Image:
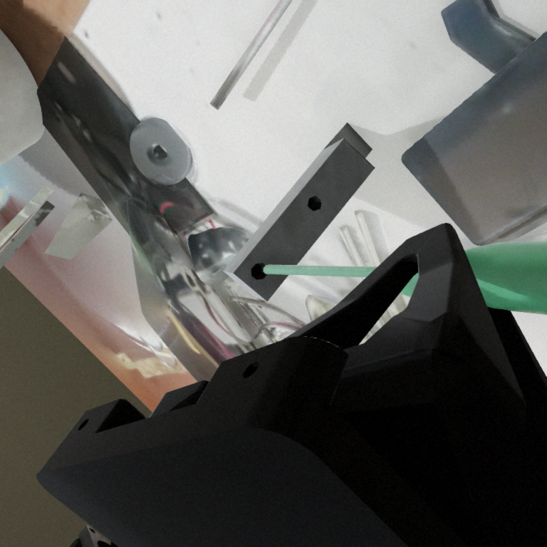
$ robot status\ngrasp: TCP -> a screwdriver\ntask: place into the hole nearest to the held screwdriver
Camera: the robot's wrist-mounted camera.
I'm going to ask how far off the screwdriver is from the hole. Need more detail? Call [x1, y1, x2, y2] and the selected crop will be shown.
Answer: [200, 220, 300, 320]
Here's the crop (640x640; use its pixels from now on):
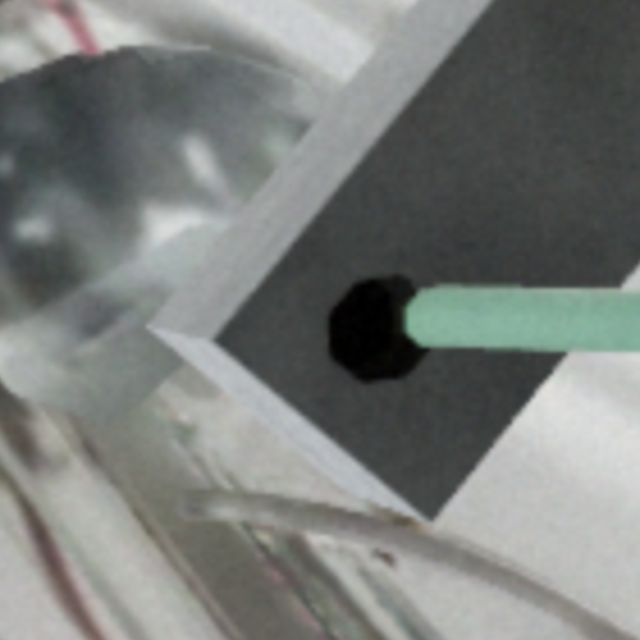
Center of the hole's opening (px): (382, 327)
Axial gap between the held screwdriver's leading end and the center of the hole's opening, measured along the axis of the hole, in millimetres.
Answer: Unclear when looking along the axis: probably 7 to 39 mm. A look from the side would settle it.
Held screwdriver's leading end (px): (431, 315)
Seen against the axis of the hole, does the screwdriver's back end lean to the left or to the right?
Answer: Right
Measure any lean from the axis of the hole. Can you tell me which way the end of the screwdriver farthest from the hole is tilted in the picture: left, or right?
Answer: Right
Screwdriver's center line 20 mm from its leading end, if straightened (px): (487, 322)
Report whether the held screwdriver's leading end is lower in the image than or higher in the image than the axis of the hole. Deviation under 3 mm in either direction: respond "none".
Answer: none
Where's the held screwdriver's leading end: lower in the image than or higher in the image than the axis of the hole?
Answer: Higher
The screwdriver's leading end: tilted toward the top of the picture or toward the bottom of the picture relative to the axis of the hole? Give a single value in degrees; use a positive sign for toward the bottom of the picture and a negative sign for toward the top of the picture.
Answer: 1
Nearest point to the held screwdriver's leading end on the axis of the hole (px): (423, 334)
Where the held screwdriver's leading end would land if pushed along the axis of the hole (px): (390, 309)
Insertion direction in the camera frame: [-0.23, -0.04, 0.97]
